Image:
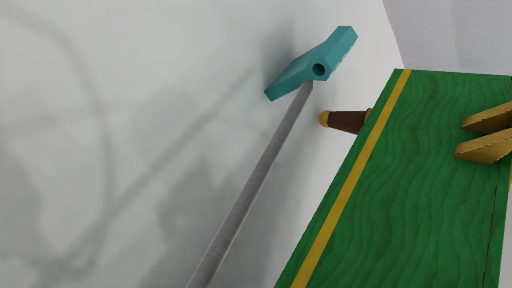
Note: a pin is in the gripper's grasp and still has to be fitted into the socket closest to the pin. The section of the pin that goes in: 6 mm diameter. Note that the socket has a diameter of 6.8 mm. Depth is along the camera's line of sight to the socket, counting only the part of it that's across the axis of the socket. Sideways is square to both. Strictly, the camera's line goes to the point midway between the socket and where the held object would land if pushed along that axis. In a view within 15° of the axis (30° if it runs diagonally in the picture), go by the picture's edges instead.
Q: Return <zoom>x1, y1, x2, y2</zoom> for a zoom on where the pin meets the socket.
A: <zoom>240, 30, 340, 130</zoom>
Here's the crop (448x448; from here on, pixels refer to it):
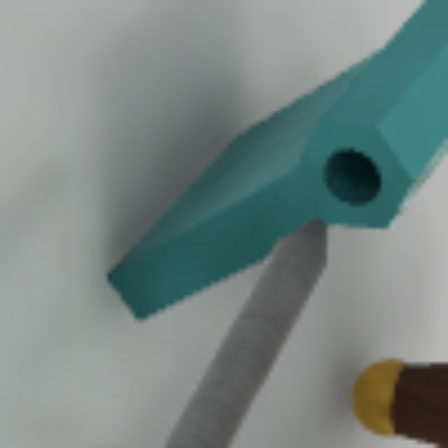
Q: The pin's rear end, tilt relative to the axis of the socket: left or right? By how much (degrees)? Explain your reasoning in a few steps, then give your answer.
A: Leading end at (317, 226)
30 mm back along its center line: (230, 385)
If it were straight, that would be at (199, 371)
The difference has a component of 33.0 px right
At about 10.19 px/mm, that's 33.0 / 10.19 = 3.2 mm
Its rear end leans asin(3.2 / 30) = 6° that way, so its leading end points left
Answer: Right, 6°
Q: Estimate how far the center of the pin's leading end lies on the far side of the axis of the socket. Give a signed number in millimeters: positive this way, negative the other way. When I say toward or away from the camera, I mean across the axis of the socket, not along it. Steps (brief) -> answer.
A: Leading end at (317, 226), socket at (352, 177)
Gap along the axis ≈ 7.2 mm
Pushed straight in, it lands at (343, 195)
Its miss has a component of 19.8 px away from the camera
Scale that way ≈ 7.52 px/mm
Offset = 19.8 / 7.52 = 2.6 mm
Answer: 2.6
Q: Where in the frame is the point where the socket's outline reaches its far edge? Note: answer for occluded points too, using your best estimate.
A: (335, 197)
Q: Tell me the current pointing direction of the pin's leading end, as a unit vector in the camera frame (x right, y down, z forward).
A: [0.38, -0.63, 0.68]
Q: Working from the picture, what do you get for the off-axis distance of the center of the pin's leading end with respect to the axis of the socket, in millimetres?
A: 2.7 mm
